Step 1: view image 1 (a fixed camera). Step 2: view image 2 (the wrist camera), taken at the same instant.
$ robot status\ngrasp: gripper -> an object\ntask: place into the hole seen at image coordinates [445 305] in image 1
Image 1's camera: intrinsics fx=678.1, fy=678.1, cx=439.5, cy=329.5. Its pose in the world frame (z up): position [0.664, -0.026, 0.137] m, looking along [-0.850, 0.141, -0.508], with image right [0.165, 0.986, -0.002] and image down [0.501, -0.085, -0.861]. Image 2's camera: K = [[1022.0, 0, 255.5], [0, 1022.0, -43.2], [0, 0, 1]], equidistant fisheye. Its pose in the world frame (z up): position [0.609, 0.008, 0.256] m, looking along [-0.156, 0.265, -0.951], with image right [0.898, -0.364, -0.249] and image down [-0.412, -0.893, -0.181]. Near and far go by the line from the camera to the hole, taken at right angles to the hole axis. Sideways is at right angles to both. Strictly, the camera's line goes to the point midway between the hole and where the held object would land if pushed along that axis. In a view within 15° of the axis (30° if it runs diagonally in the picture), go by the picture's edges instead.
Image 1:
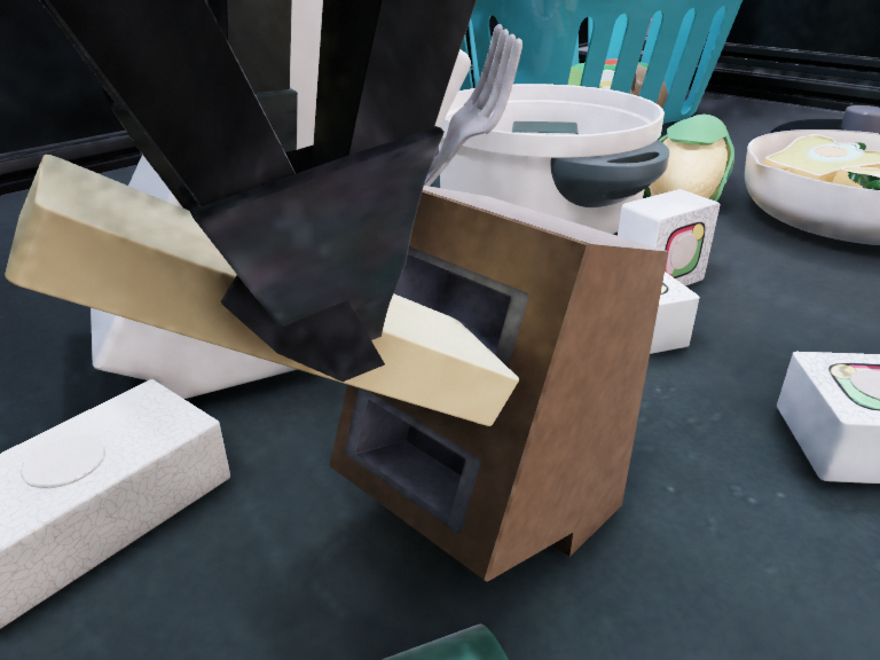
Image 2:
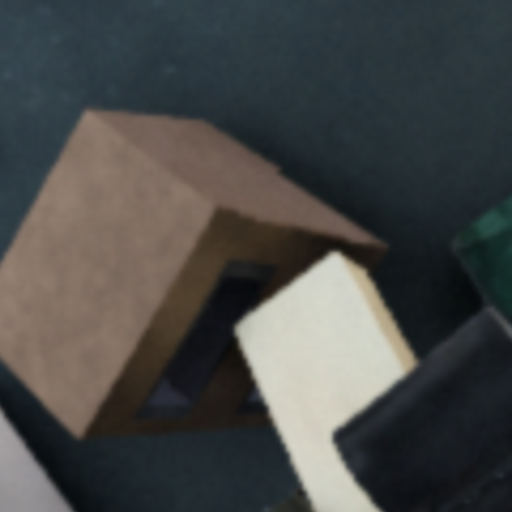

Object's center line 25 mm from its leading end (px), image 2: [350, 401]

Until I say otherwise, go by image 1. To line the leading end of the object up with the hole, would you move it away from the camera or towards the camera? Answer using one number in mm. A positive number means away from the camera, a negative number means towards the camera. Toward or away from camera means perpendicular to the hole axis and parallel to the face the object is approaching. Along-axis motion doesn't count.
12.0
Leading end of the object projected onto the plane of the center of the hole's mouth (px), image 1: [498, 366]
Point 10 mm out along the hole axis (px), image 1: [413, 307]
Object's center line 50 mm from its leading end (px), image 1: [219, 279]
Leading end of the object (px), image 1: [474, 370]
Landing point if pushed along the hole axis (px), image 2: [268, 274]

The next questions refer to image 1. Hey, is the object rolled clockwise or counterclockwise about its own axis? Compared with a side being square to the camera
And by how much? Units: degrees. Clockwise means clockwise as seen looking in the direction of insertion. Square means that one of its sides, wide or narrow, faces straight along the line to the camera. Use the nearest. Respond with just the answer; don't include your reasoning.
Clockwise, 17 deg

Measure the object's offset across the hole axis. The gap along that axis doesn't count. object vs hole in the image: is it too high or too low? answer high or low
low

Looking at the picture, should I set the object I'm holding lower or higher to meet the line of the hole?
higher

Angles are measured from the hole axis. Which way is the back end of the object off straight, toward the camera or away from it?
Away from the camera, by 12°.

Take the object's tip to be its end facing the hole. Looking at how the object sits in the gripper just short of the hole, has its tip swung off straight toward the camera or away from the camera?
Its tip has swung 12° toward the camera.

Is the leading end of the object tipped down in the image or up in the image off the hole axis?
Down
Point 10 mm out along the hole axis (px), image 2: [243, 373]
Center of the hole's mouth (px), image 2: [207, 343]

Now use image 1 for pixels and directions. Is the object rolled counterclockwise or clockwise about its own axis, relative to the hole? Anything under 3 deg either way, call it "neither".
Clockwise
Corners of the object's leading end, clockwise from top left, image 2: [232, 326], [336, 248], [362, 265], [260, 340]
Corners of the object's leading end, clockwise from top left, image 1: [457, 319], [523, 381], [494, 428], [434, 360]
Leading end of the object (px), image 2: [297, 296]
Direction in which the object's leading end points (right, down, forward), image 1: [0.77, 0.30, 0.57]

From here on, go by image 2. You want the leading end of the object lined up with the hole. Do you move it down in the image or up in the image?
Down

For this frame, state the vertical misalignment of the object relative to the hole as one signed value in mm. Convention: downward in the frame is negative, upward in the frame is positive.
+17.7 mm
